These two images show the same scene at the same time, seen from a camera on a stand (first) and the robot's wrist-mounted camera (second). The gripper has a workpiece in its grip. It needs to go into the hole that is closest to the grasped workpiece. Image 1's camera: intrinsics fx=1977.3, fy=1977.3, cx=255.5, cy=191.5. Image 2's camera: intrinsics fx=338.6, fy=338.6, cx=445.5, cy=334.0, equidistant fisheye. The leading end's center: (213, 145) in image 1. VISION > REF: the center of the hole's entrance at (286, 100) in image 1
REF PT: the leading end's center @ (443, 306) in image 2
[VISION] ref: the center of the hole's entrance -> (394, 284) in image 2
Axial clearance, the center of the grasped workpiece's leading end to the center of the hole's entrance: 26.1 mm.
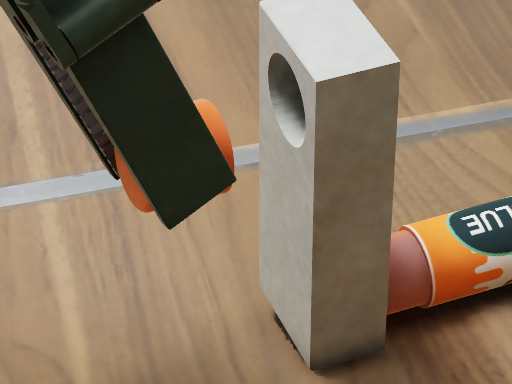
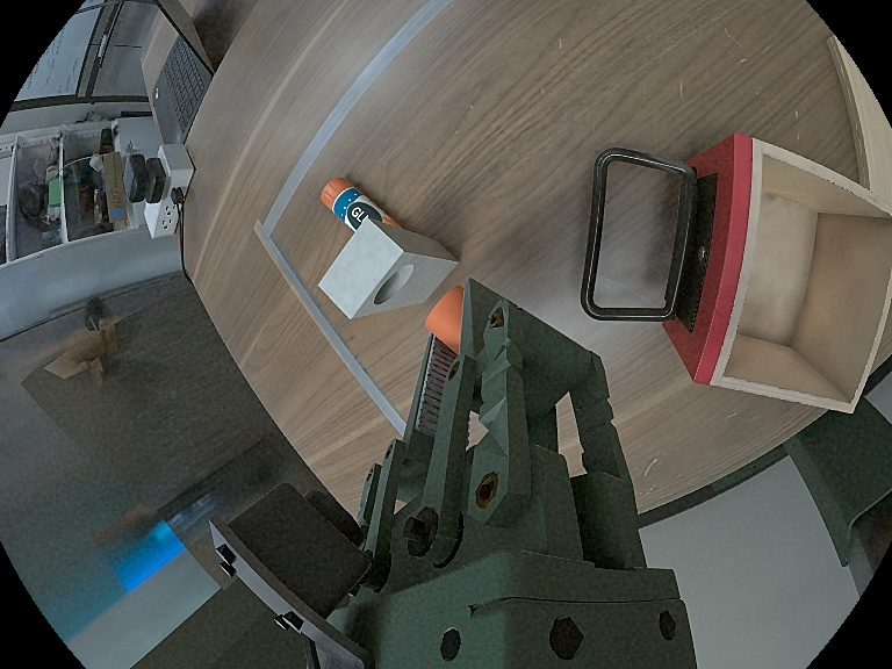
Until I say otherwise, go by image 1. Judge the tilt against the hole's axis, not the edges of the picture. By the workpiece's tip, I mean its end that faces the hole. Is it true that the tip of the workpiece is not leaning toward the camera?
Yes
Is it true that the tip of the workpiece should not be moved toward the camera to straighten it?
No
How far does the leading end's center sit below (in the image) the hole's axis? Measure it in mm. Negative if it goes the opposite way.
8
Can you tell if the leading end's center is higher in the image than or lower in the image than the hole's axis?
lower
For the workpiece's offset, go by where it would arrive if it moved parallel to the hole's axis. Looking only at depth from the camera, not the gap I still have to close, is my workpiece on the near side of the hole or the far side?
It's on the near side.
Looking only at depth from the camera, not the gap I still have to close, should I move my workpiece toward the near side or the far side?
Toward the far side.
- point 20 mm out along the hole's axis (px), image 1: (222, 116)
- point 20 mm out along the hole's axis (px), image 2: (421, 311)
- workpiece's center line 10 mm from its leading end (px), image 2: (458, 318)
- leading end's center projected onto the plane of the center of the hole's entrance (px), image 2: (406, 271)
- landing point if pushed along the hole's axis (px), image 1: (298, 124)
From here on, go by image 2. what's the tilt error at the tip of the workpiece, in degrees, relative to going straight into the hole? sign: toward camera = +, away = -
-4°
